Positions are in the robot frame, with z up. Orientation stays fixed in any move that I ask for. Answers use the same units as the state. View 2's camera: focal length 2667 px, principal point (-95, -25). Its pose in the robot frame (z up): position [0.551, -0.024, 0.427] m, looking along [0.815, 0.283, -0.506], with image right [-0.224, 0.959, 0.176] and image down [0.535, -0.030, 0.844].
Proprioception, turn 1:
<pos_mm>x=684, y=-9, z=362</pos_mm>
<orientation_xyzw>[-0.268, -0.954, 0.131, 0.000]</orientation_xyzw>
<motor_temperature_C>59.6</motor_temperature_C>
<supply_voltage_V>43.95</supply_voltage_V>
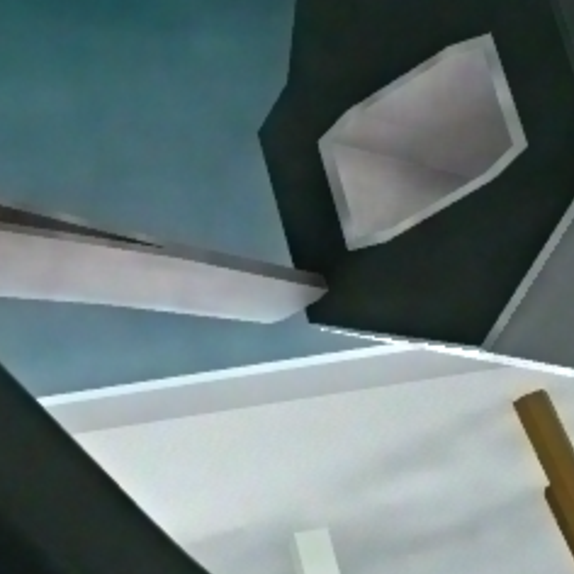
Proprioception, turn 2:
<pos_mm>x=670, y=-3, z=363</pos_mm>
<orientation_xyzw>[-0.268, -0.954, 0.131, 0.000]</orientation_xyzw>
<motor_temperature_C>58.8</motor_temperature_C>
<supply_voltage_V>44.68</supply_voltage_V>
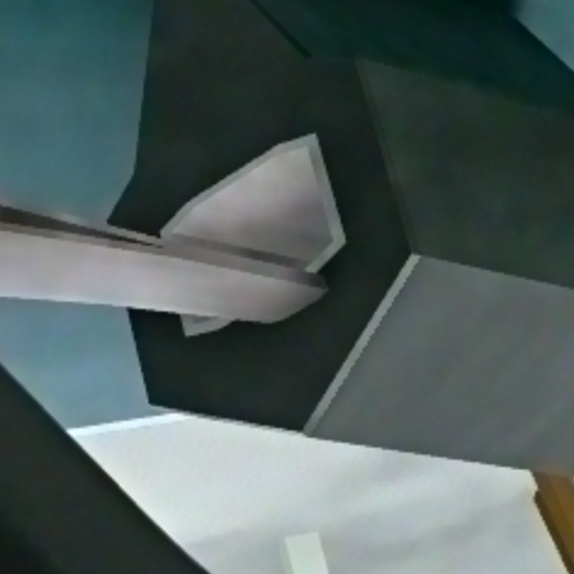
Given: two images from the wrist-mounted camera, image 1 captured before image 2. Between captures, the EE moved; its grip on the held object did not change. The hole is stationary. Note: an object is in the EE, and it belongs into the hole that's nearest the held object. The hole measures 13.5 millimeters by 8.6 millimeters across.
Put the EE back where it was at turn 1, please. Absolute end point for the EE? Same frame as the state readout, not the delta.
x=684, y=-9, z=362
